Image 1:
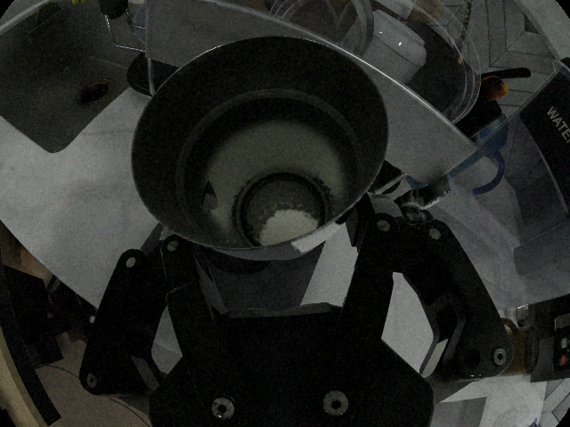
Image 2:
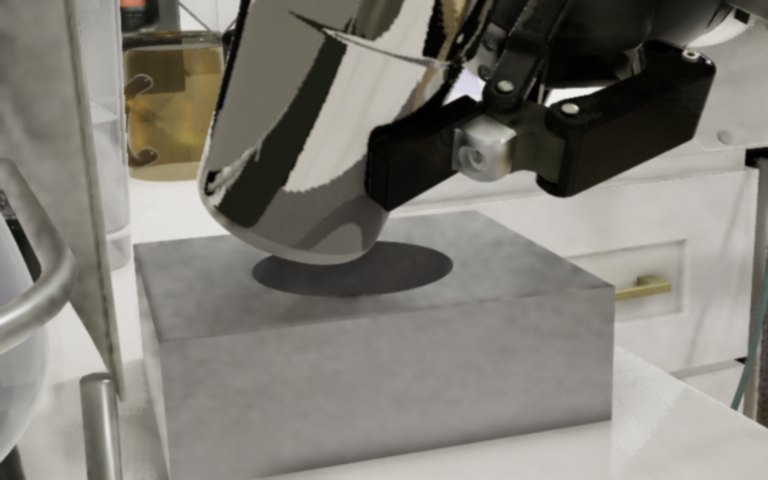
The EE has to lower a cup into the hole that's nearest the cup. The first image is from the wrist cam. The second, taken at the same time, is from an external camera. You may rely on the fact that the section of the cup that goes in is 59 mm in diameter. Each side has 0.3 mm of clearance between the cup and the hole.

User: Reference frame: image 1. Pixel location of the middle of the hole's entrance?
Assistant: (240, 227)

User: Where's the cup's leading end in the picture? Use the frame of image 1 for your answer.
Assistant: (282, 214)

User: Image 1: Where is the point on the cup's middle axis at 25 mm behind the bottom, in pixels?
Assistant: (278, 201)

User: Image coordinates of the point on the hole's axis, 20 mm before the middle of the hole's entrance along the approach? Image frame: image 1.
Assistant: (246, 214)

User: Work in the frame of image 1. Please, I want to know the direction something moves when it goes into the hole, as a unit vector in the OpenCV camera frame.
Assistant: [-0.33, 0.40, 0.85]

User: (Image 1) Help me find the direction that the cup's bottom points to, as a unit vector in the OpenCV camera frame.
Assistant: [0.08, 0.27, 0.96]

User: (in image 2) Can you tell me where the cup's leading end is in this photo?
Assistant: (283, 219)

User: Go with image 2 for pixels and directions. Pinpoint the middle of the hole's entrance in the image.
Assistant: (352, 266)

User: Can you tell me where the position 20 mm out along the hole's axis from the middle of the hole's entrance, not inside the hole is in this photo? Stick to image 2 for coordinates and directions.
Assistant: (350, 200)

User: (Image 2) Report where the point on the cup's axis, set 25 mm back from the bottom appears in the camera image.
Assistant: (310, 148)

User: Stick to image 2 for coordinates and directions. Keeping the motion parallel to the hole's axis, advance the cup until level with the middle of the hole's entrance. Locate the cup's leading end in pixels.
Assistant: (285, 256)

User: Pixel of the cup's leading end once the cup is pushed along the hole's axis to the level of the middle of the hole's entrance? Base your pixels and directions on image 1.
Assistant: (276, 221)

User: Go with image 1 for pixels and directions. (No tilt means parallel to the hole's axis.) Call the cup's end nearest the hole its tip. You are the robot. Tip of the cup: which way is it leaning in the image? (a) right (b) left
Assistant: a

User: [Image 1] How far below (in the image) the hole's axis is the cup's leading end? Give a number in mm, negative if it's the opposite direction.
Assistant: -7

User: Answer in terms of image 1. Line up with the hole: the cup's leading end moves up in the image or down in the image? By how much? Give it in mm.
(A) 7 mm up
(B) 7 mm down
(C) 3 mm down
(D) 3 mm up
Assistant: B

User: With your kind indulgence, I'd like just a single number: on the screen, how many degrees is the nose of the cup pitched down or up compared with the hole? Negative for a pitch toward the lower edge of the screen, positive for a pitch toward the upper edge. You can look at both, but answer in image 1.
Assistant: +9.2°

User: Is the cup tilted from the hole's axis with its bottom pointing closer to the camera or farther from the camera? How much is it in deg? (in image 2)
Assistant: 14.0° farther

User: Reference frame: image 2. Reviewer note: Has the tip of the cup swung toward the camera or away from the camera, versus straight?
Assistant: The tip has swung 14.0° away from the camera.

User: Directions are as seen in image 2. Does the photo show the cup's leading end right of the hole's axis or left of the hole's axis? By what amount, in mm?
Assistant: 20 mm left
